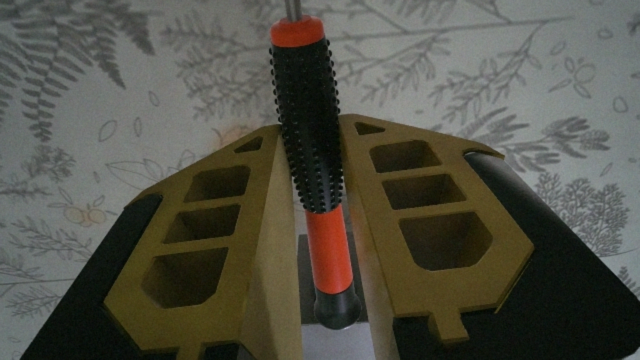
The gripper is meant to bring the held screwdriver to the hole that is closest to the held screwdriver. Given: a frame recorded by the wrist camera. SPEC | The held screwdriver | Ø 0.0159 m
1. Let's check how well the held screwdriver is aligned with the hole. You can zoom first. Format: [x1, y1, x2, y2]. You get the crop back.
[200, 160, 400, 360]
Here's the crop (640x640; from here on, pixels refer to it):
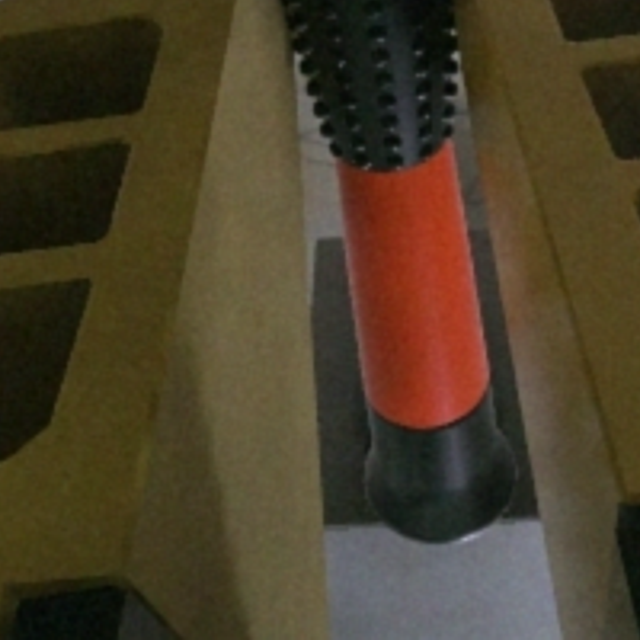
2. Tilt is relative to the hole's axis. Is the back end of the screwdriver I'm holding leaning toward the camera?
No.
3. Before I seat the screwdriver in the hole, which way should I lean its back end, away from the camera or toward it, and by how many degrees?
Toward the camera, by 6 degrees.
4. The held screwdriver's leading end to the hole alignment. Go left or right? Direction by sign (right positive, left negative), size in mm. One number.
-0.2
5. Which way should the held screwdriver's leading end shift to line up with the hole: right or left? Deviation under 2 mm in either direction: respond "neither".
neither
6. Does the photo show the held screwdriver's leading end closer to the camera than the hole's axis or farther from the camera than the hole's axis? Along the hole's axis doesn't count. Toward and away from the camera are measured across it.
closer
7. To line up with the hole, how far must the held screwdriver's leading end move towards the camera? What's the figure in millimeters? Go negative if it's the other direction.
-9.6
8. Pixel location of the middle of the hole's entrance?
(427, 407)
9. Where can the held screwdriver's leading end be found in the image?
(441, 483)
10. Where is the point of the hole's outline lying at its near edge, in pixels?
(438, 478)
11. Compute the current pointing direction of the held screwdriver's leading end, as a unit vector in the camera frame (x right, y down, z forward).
[0.11, 0.79, 0.60]
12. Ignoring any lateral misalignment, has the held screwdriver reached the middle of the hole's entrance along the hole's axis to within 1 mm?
yes
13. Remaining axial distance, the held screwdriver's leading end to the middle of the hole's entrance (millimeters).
0.5 mm
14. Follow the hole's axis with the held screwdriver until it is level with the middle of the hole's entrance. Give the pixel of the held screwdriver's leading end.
(441, 486)
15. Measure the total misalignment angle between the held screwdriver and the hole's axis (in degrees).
6°
